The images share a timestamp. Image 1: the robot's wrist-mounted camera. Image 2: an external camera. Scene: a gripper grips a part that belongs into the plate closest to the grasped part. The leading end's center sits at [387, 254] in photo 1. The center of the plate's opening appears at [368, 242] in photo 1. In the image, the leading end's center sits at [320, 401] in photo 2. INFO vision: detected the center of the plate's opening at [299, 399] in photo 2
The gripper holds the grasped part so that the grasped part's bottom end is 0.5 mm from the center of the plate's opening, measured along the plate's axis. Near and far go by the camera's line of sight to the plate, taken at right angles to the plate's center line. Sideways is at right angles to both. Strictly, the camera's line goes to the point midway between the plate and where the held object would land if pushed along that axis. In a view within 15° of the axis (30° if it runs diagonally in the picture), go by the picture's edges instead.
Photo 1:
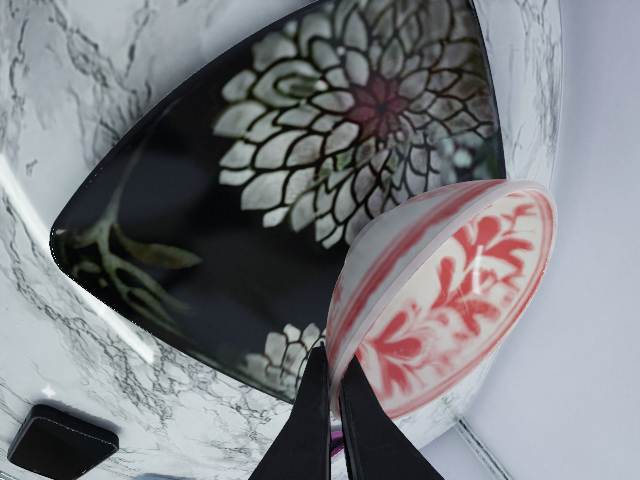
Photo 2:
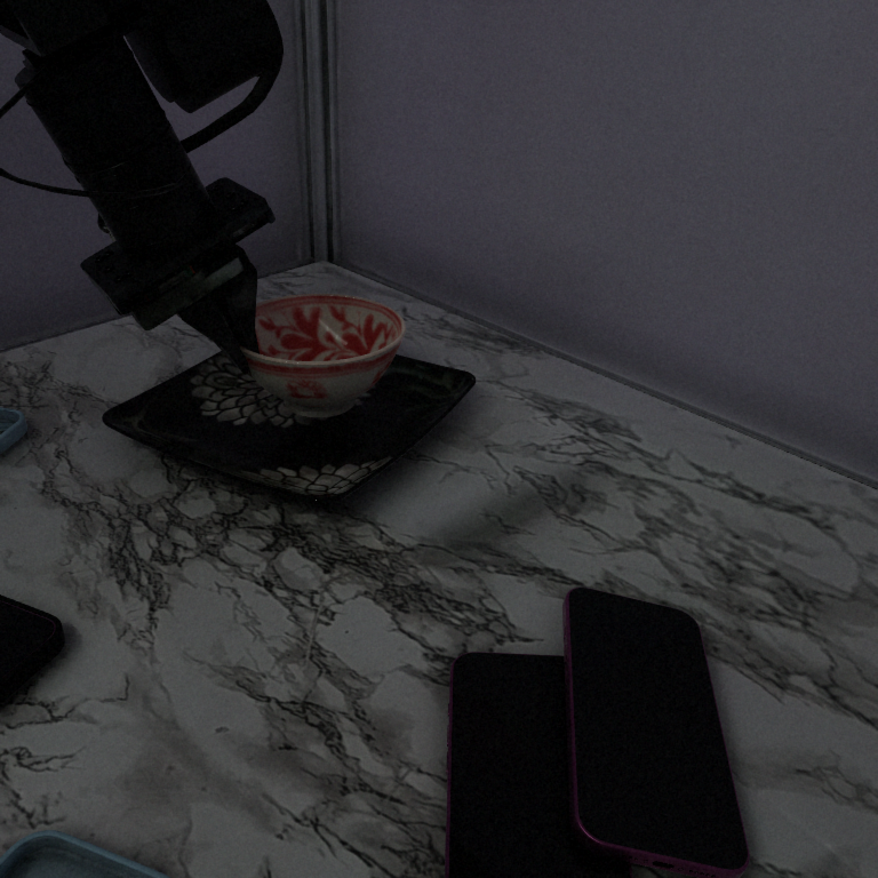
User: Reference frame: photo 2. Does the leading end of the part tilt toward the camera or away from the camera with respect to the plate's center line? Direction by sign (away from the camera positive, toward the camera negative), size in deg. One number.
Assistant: -1.0
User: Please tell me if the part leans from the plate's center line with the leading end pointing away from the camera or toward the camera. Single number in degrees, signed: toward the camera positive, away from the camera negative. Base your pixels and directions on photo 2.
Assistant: +1.0
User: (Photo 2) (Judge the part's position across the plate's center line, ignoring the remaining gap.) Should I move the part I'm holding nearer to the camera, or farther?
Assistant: I should move it farther.
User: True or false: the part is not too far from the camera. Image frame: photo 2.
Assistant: True
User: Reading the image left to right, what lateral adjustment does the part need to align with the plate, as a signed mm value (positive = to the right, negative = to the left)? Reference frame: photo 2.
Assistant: -14.5 mm
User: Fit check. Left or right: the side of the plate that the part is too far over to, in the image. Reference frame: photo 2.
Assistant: Right
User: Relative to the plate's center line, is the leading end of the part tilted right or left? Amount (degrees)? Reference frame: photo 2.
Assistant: Left, 0.1 degrees
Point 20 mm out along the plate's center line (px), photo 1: [394, 266]
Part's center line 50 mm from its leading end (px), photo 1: [458, 319]
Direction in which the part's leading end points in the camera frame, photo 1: [-0.42, -0.48, 0.77]
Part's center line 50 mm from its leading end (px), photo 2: [317, 334]
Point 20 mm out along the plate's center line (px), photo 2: [297, 374]
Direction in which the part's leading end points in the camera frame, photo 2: [-0.03, 0.86, 0.50]
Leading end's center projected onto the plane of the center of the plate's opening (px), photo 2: [320, 401]
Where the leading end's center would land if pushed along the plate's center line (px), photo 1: [387, 253]
